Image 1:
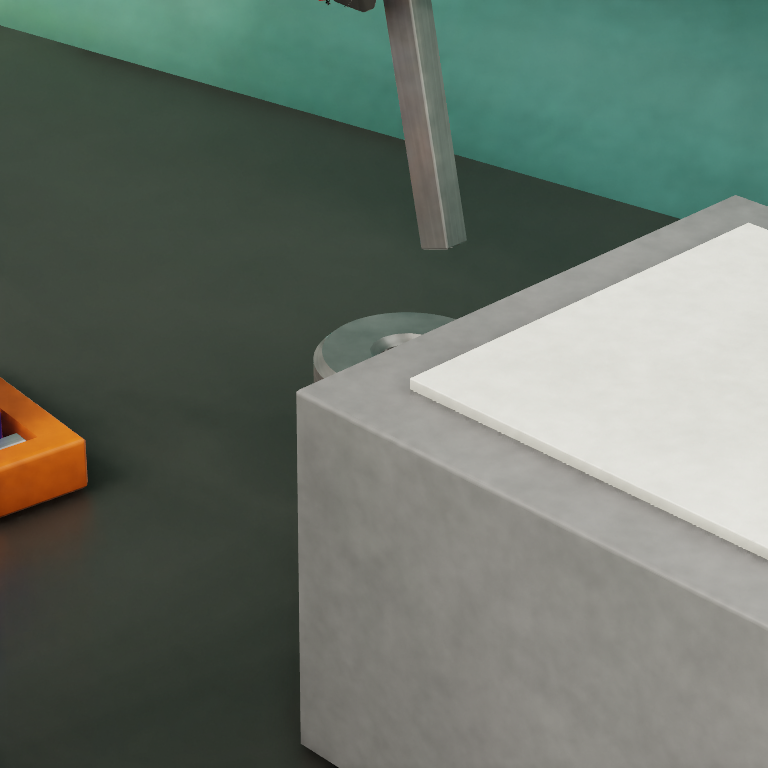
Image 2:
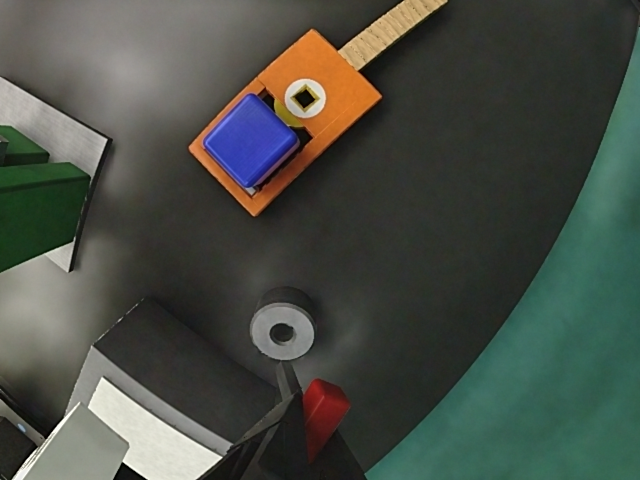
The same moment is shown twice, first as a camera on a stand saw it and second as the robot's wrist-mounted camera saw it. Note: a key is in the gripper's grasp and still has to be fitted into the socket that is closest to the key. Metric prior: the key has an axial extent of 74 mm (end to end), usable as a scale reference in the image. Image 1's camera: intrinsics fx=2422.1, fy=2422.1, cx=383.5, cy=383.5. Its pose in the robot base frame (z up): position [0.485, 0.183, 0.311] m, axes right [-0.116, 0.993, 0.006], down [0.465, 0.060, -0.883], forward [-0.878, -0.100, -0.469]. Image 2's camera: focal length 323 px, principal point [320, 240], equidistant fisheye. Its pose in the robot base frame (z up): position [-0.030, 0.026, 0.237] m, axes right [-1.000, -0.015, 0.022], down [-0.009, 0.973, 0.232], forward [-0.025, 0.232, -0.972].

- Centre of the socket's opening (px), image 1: [408, 350]
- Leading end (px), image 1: [444, 245]
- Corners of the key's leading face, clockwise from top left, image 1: [419, 250], [440, 241], [468, 241], [447, 250]
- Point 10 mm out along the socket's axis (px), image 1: [408, 311]
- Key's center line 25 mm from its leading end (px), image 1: [428, 137]
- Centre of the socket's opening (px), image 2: [282, 334]
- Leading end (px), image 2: [283, 367]
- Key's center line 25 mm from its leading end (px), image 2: [289, 387]
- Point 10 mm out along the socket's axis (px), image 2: [281, 342]
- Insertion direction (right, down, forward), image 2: [-0.02, -0.23, 0.97]
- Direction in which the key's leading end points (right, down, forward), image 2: [-0.23, -0.05, 0.97]
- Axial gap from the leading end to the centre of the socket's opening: 26.1 mm
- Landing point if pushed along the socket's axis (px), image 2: [286, 344]
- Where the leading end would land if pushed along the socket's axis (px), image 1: [442, 348]
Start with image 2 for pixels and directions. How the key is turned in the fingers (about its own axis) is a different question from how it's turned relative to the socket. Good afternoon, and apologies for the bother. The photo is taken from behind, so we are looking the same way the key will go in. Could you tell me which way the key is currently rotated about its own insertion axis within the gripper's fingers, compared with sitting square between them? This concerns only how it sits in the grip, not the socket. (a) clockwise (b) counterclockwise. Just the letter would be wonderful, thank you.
b
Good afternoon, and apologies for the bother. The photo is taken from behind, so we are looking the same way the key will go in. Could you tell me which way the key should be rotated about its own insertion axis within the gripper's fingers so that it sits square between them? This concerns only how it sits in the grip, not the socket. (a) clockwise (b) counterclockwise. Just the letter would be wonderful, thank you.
a
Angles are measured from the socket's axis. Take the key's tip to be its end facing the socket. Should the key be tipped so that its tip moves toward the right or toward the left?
Its tip should move toward the right.
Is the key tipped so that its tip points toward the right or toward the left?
Its tip points toward the left.
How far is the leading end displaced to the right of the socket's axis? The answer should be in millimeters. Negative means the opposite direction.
3.4
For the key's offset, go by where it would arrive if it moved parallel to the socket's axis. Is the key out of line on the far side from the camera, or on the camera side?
On the far side from the camera, 7.3 mm.
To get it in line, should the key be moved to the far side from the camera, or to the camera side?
To the camera side, 7.3 mm.
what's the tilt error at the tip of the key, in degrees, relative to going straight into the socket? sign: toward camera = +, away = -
-13°
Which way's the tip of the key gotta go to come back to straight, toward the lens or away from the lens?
Toward
